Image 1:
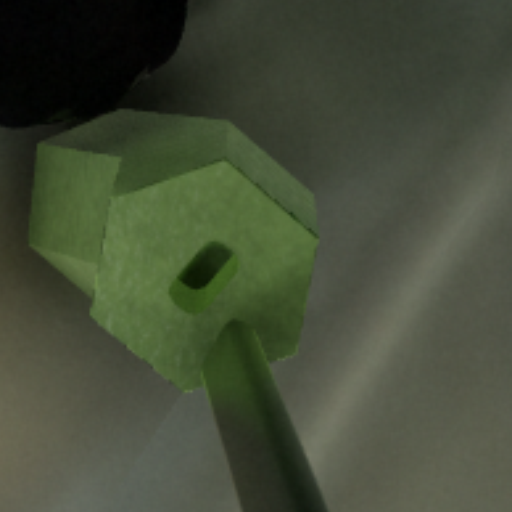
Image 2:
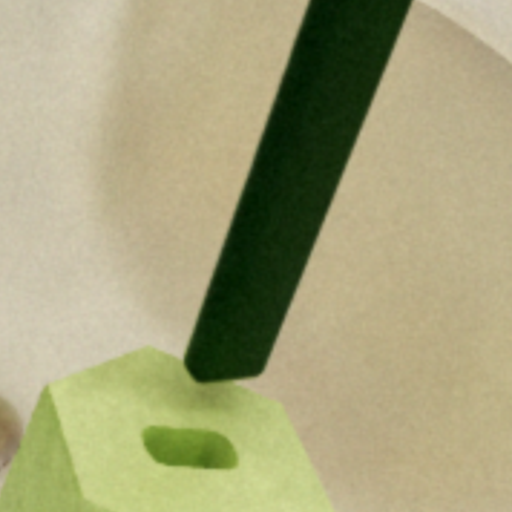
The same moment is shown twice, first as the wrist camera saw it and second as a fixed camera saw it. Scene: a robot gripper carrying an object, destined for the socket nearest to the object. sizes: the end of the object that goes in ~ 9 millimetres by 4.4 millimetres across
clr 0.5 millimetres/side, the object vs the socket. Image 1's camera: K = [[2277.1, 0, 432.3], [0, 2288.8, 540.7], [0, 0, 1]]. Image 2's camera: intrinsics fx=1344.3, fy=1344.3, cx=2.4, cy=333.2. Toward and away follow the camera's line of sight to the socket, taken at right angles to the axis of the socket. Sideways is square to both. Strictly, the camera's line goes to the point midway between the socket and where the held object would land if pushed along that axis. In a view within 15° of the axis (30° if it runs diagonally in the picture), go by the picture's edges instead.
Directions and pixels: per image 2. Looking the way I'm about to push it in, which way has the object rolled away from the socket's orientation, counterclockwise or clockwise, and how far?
Counterclockwise, 11°.
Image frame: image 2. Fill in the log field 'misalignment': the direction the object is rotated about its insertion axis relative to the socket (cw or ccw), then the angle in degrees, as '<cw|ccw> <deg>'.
ccw 11
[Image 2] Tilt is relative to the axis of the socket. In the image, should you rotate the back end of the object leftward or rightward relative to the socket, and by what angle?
Rightward, 5°
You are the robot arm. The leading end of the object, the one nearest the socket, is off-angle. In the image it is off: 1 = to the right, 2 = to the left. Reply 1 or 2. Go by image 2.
1
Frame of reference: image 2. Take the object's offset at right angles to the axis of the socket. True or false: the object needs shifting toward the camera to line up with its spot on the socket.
True
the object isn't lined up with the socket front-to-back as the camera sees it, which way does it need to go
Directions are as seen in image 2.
forward, toward the camera
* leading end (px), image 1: (227, 350)
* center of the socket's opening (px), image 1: (204, 278)
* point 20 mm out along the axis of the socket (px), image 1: (200, 314)
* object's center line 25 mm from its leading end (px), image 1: (243, 398)
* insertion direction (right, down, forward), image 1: [-0.07, -0.33, 0.94]
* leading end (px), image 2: (220, 373)
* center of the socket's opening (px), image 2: (190, 447)
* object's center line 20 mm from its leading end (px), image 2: (282, 209)
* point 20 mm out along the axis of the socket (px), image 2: (271, 291)
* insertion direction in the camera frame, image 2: [-0.28, 0.75, 0.60]
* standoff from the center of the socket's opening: 3.2 mm
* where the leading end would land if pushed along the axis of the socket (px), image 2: (209, 396)
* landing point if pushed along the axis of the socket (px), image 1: (227, 344)
